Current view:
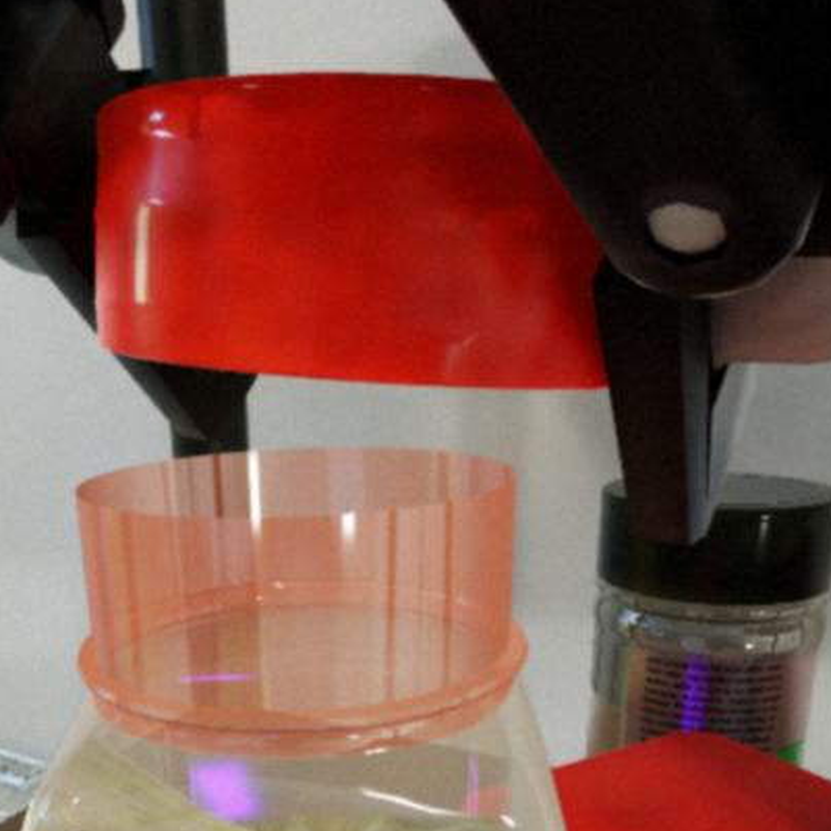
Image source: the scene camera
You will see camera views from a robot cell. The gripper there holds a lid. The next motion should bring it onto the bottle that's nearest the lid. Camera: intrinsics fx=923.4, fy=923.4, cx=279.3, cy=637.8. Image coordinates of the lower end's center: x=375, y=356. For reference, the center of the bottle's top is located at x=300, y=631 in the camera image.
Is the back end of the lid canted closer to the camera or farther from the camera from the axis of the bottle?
Closer

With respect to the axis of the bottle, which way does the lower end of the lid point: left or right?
Left

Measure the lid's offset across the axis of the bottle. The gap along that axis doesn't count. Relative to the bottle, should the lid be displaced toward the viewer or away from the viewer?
Away from the viewer

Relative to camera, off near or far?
Near
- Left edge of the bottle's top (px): x=80, y=636
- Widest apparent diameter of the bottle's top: 453 px
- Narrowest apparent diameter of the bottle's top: 145 px
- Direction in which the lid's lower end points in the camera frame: [-0.05, 0.93, 0.36]
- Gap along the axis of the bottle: 30.9 mm
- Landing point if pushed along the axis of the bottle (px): x=377, y=645
